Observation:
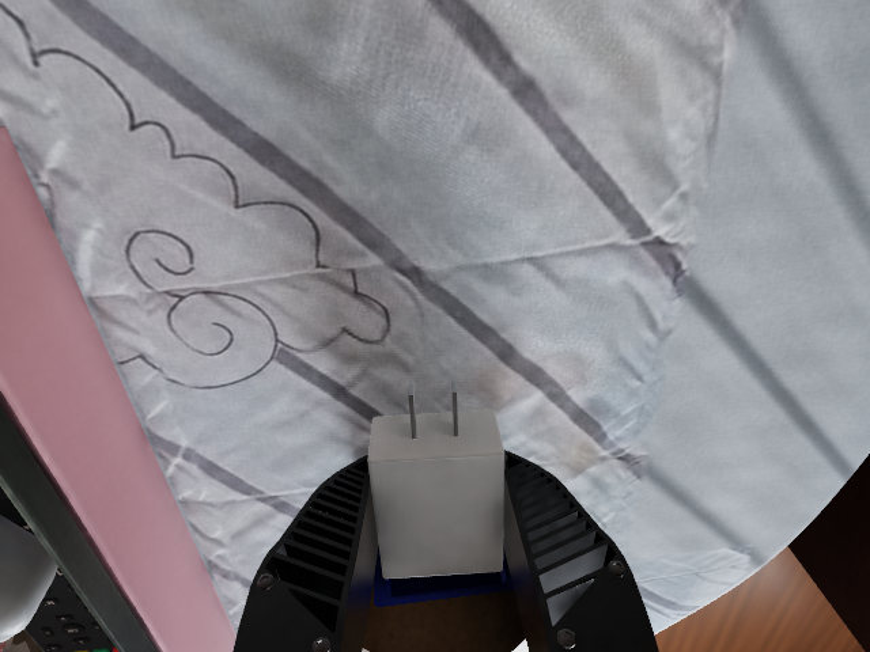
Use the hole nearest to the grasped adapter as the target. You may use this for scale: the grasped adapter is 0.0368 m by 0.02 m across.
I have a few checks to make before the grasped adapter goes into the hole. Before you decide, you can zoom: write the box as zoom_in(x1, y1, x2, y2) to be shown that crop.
zoom_in(260, 330, 580, 650)
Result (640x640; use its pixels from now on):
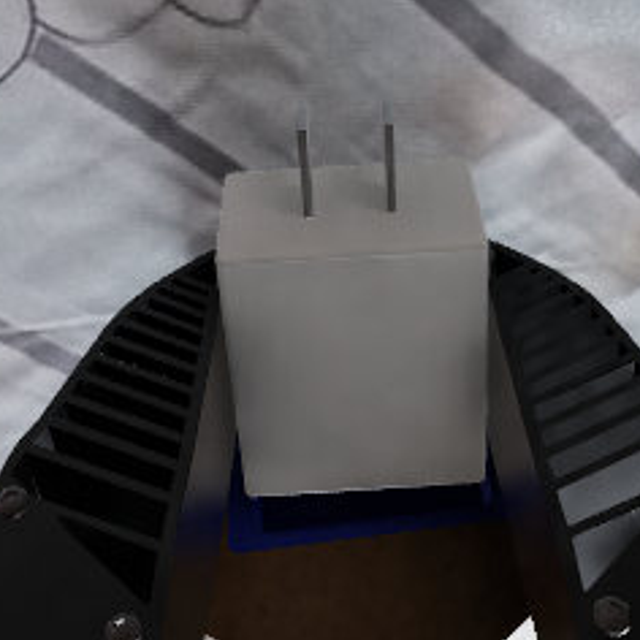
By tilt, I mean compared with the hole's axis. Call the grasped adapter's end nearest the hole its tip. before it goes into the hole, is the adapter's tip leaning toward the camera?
yes
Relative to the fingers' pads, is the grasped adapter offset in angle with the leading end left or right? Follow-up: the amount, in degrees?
right, 1°
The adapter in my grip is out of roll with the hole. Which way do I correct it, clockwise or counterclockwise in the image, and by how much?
Counterclockwise, by 3°.
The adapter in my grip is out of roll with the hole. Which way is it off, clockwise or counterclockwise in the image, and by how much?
Clockwise, by 3°.
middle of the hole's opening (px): (367, 451)
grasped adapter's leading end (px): (363, 439)
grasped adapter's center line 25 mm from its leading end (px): (356, 322)
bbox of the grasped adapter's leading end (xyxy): [246, 384, 486, 501]
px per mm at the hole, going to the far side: 6.2
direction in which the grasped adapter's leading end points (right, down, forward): [0.05, 0.90, 0.44]
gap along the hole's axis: 5 mm
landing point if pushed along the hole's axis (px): (364, 450)
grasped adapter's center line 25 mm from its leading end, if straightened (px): (358, 373)
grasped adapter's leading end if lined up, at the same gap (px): (366, 440)
